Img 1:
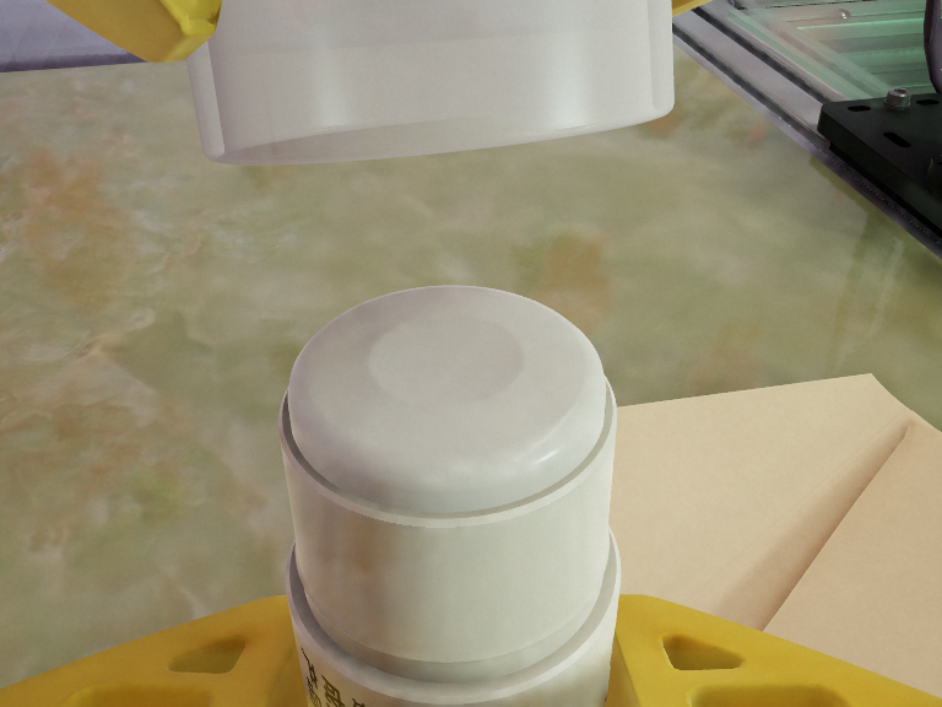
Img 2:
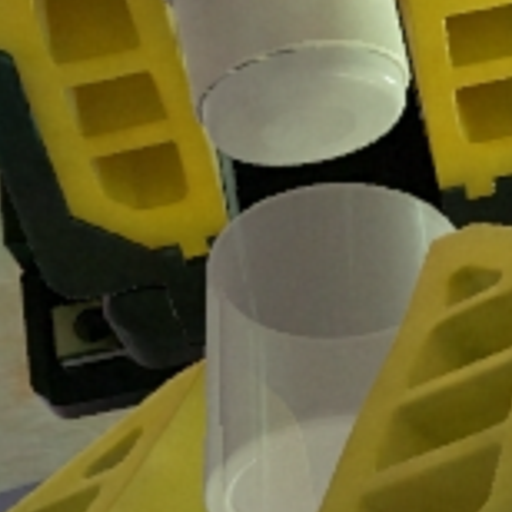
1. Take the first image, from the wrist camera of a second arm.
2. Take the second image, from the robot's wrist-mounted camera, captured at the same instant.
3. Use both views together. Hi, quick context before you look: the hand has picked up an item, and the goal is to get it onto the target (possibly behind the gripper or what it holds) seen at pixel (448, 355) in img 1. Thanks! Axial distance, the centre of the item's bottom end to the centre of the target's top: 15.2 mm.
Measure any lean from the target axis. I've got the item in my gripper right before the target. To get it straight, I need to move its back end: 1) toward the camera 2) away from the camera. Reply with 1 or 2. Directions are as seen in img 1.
1
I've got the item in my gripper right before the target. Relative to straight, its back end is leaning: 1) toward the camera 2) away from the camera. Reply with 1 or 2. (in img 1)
2
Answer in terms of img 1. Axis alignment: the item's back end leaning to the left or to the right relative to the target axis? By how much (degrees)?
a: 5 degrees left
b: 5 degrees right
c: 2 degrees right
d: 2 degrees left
a
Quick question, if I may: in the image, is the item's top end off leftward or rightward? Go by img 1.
It is off 5° leftward.
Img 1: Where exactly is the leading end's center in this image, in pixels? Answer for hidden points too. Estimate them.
x=439, y=133
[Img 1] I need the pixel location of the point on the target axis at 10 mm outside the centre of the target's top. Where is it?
x=447, y=216
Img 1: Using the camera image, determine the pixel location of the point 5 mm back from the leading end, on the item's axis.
x=429, y=38
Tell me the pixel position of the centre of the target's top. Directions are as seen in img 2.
x=310, y=128
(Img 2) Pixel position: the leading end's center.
x=336, y=267
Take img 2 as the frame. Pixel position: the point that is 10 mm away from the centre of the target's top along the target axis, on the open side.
x=329, y=217
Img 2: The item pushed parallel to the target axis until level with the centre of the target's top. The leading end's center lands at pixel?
x=307, y=130
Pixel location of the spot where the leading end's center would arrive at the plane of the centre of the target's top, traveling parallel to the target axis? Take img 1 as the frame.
x=443, y=357
